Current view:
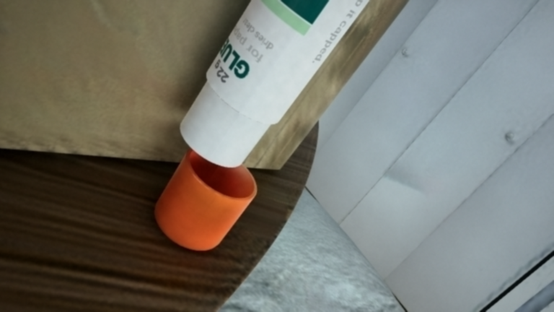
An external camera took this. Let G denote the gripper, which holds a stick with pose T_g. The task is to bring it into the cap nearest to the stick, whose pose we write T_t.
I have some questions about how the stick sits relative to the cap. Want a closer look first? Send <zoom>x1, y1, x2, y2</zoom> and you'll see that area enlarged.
<zoom>80, 0, 360, 280</zoom>
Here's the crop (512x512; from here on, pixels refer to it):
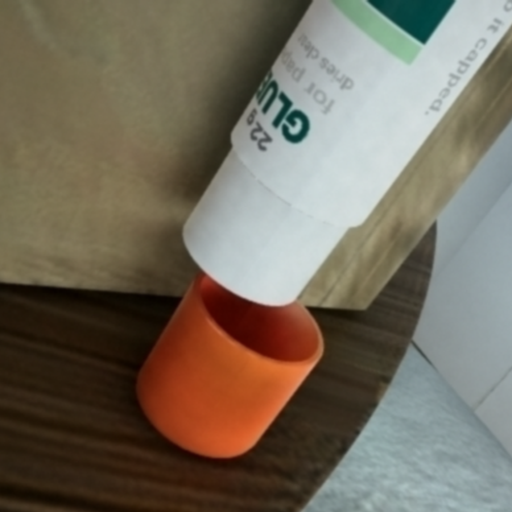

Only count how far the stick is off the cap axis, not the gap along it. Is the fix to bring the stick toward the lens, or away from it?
Toward the lens, 2 mm.

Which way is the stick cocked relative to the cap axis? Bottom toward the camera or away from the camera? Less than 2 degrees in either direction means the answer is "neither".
neither

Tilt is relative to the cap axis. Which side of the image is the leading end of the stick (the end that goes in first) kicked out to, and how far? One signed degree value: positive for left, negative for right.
2°

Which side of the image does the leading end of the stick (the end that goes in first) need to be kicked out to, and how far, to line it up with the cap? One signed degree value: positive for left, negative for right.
-2°
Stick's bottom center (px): (242, 259)
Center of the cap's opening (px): (261, 313)
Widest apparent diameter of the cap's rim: 134 px
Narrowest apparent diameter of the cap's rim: 67 px
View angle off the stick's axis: 62 degrees
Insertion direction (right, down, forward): [-0.54, 0.74, 0.41]
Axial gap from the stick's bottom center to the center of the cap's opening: 6 mm
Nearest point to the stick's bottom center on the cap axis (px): (278, 288)
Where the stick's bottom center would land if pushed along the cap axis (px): (226, 284)
